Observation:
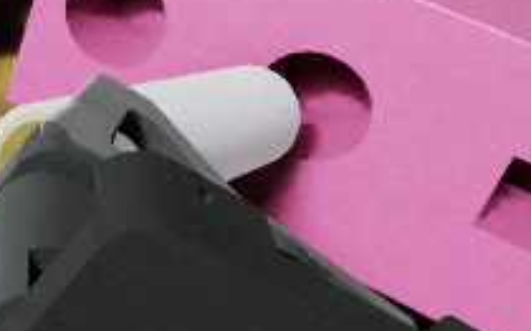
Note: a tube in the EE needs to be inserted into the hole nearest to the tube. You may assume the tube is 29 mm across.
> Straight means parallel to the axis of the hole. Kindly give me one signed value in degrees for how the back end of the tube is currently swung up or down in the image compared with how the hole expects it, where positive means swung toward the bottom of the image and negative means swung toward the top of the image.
-13°
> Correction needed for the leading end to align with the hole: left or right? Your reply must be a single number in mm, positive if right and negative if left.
14.7
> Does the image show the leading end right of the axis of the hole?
no
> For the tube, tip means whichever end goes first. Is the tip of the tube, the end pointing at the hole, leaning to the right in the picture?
Yes
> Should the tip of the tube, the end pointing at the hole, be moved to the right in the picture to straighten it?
No
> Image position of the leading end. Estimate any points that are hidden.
[250, 115]
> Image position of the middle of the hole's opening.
[311, 107]
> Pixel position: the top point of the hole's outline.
[317, 51]
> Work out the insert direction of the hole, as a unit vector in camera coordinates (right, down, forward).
[0.45, -0.33, 0.83]
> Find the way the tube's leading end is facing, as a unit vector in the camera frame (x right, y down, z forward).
[0.54, -0.08, 0.84]
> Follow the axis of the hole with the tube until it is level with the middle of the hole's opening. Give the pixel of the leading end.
[261, 102]
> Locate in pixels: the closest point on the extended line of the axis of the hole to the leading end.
[302, 121]
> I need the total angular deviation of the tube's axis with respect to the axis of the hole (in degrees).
15°
